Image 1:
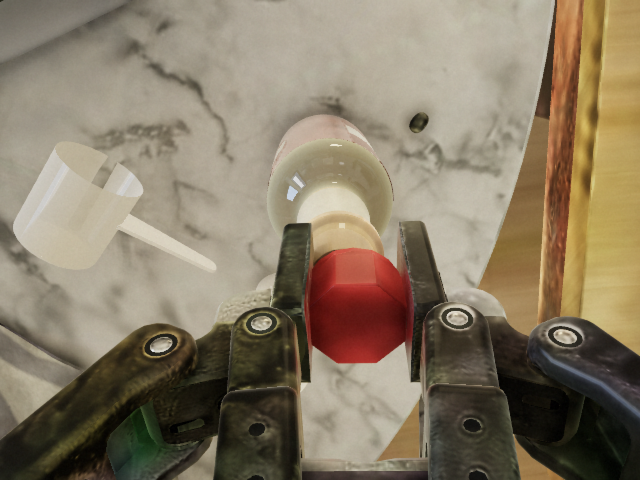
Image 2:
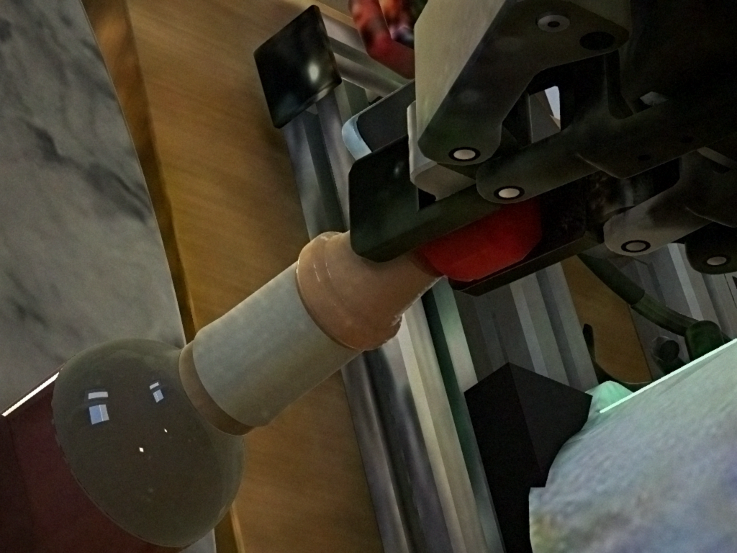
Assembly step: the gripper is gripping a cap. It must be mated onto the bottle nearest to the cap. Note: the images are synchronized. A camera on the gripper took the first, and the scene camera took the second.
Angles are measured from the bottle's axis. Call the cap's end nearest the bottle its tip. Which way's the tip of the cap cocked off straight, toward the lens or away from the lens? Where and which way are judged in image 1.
Toward
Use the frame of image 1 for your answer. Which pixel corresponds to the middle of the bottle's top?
(342, 281)
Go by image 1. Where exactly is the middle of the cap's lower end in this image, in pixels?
(354, 288)
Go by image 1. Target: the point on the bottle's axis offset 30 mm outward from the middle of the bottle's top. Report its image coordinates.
(350, 332)
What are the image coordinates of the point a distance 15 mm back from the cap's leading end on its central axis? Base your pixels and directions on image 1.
(356, 326)
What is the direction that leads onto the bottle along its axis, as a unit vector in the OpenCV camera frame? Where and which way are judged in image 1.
[-0.02, -0.30, 0.96]
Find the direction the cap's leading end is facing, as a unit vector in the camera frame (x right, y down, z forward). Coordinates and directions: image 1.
[0.01, -0.51, 0.86]
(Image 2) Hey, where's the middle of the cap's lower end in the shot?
(449, 226)
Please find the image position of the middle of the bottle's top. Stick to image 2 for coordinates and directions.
(419, 239)
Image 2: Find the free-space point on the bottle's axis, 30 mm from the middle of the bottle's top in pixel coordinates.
(527, 160)
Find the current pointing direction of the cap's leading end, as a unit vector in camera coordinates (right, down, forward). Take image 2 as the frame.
[-0.70, 0.32, 0.64]
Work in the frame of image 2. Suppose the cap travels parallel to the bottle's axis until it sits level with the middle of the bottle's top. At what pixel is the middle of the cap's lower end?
(427, 242)
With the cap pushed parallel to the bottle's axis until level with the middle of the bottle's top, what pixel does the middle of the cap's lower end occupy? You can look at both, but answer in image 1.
(352, 279)
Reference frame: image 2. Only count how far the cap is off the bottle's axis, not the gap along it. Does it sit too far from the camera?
Yes.
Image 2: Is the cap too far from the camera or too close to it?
Too far from the camera, by 2.3 mm.
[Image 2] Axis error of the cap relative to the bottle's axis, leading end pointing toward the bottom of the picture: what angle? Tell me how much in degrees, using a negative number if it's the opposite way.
-8.7
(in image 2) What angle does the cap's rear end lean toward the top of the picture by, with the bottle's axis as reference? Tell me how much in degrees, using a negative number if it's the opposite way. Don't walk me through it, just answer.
-8.7
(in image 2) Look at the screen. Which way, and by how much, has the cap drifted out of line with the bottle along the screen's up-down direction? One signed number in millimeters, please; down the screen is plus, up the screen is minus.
+1.3 mm
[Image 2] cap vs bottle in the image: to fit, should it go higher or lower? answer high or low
high
